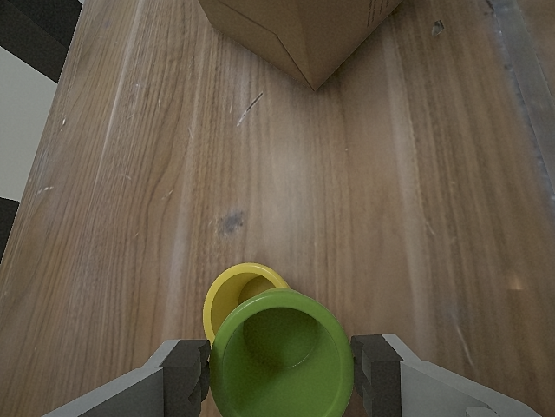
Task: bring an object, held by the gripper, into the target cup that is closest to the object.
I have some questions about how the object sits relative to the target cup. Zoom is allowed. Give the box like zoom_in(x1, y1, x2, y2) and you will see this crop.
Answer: zoom_in(150, 147, 420, 417)
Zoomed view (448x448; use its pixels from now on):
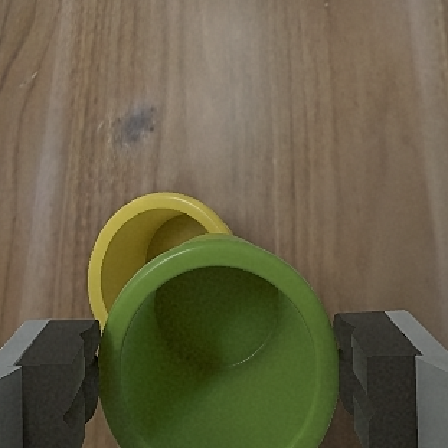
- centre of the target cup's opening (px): [159, 277]
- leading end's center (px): [217, 299]
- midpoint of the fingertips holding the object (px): [217, 344]
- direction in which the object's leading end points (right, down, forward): [0.01, 0.11, 0.99]
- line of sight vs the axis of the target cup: 24°
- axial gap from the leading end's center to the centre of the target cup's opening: 6 mm
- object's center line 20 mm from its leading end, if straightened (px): [197, 317]
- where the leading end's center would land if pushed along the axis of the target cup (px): [221, 295]
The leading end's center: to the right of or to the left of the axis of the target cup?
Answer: right
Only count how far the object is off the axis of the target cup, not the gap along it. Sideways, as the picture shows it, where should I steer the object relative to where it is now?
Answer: Further left
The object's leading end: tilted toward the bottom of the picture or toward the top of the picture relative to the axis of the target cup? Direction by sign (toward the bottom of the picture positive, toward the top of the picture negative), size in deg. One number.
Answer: -9
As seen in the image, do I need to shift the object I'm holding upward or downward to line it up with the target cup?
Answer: upward
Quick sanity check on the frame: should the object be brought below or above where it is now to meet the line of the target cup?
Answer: Above
